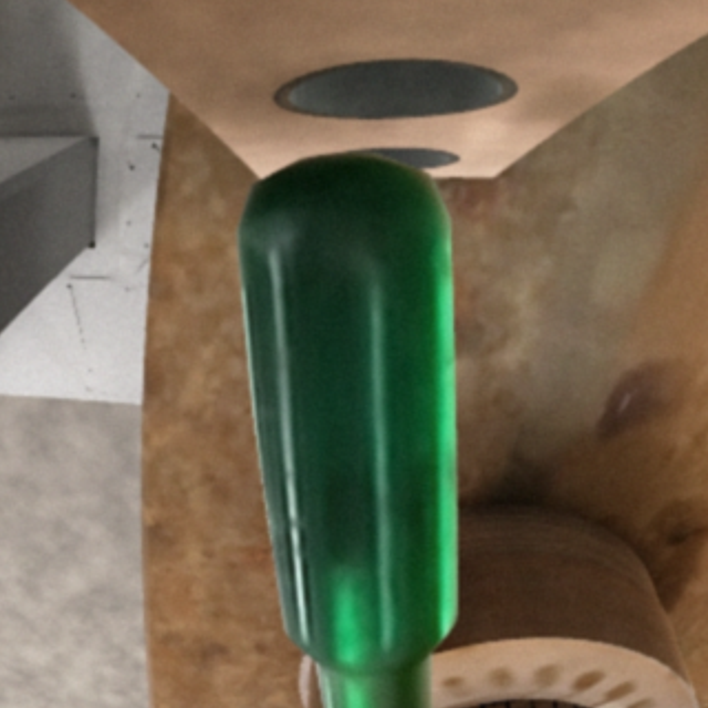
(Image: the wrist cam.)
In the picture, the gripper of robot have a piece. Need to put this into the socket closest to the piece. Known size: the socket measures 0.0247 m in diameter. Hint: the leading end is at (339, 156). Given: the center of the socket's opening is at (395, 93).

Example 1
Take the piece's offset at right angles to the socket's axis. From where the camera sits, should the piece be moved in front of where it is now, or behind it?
behind
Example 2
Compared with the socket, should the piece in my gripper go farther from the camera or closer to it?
It should go farther from the camera.
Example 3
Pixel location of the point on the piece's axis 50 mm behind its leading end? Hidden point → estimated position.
(364, 565)
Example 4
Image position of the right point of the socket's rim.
(501, 93)
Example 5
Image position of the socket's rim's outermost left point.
(289, 100)
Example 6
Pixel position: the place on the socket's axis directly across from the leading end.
(398, 161)
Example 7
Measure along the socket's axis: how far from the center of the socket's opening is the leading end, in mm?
8.8 mm
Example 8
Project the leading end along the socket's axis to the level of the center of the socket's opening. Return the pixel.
(335, 84)
